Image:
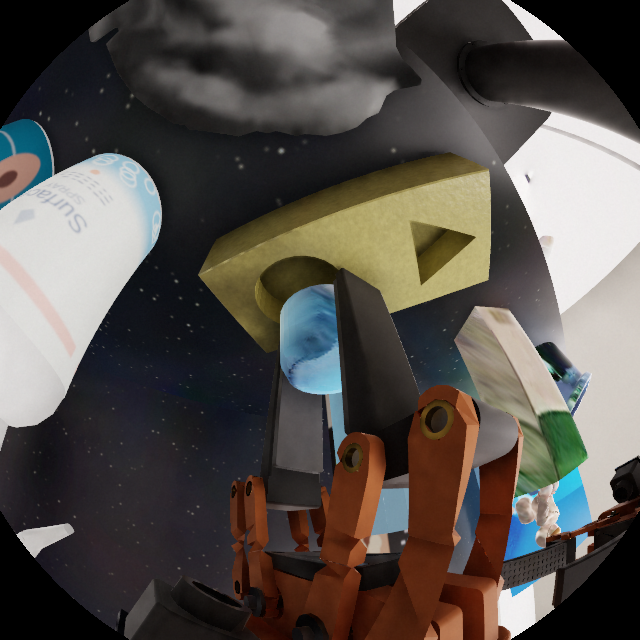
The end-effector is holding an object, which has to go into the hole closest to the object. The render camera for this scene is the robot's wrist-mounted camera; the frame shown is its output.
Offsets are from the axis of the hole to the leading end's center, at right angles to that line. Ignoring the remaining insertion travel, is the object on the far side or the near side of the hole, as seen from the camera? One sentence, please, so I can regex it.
It is on the far side.

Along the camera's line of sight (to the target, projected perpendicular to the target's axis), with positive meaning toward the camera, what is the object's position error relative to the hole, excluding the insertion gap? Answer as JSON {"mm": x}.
{"mm": -10.5}

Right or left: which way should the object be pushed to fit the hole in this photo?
It should be pushed to the left.

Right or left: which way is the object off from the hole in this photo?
It's off to the right.
